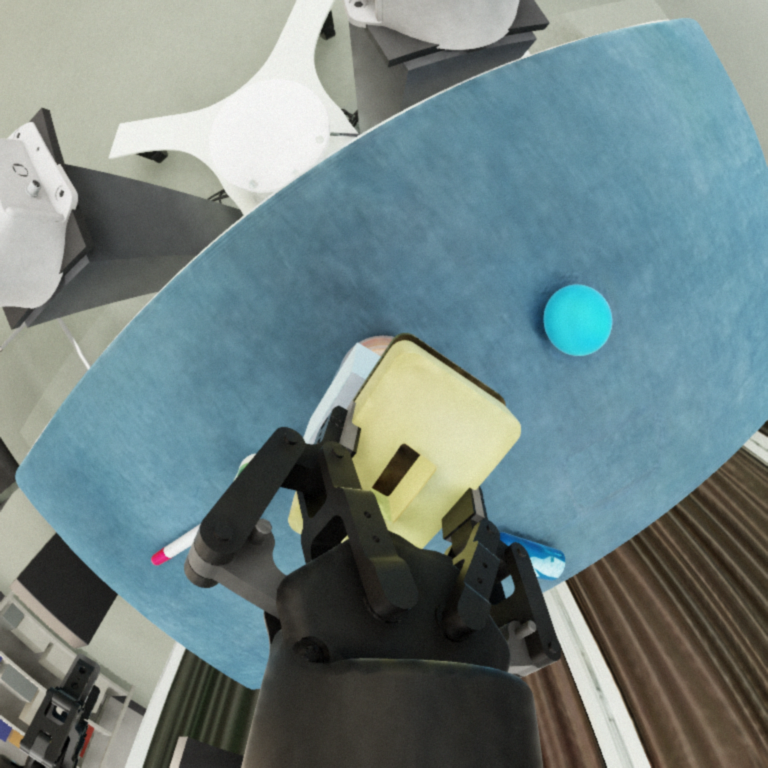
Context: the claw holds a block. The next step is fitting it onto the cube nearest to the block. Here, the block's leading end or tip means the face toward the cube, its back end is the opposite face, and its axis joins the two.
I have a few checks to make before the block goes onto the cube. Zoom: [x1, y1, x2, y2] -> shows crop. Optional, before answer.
[250, 290, 580, 620]
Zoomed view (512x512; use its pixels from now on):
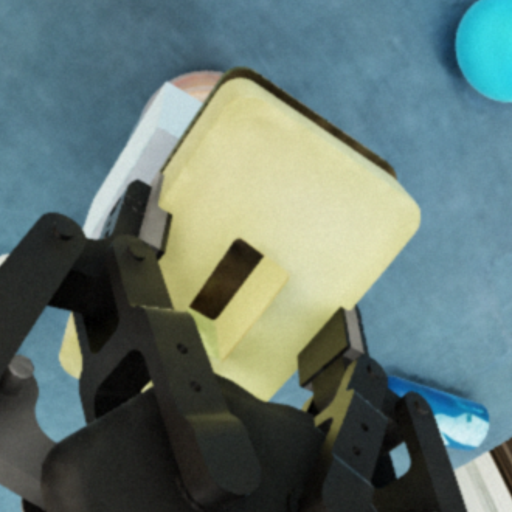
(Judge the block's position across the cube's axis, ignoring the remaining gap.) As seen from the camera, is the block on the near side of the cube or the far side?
near
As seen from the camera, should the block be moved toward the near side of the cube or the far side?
far
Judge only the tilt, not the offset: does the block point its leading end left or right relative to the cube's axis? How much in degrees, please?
0.1° left
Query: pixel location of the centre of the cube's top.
[191, 249]
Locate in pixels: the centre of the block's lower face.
[227, 245]
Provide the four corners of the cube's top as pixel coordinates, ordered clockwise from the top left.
[157, 124], [322, 220], [219, 351], [65, 274]
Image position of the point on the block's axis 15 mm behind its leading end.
[230, 268]
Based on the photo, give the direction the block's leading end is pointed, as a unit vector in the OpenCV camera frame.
[-0.03, -0.33, 0.94]
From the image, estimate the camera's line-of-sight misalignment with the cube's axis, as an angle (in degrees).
29.2
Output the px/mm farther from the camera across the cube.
2.3
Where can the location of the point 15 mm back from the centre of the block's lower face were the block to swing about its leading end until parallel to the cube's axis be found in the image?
[230, 268]
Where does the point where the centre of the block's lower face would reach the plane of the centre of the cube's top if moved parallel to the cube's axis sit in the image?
[224, 223]
